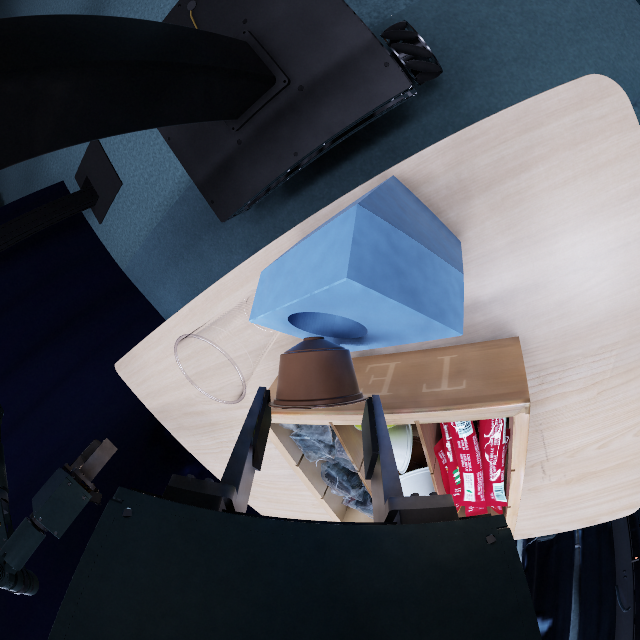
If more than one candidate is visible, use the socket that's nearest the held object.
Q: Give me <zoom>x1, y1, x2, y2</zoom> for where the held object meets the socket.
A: <zoom>220, 290, 400, 470</zoom>
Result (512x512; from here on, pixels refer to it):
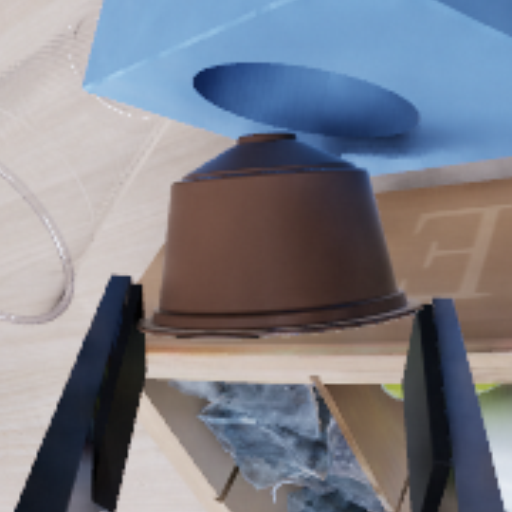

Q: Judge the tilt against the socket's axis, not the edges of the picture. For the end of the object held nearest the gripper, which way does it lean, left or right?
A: right

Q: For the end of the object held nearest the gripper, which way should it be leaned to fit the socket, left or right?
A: left

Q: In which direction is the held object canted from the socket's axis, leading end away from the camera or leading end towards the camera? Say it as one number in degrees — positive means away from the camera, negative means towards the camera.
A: -9

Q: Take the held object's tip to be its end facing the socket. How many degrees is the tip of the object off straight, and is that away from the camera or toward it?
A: 9°, toward the camera

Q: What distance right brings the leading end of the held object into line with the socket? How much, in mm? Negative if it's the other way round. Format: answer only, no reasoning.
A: 6.4

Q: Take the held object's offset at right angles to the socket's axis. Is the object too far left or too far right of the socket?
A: left

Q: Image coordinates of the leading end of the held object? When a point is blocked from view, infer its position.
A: [266, 135]

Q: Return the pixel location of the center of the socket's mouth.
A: [305, 103]

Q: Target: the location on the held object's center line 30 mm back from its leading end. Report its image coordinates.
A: [278, 290]

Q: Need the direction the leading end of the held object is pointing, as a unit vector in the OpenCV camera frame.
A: [-0.08, -0.99, 0.14]

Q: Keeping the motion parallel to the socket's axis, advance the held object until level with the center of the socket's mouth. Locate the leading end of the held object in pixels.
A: [272, 99]

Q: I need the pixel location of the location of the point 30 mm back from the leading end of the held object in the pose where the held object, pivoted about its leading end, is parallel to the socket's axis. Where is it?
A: [238, 288]
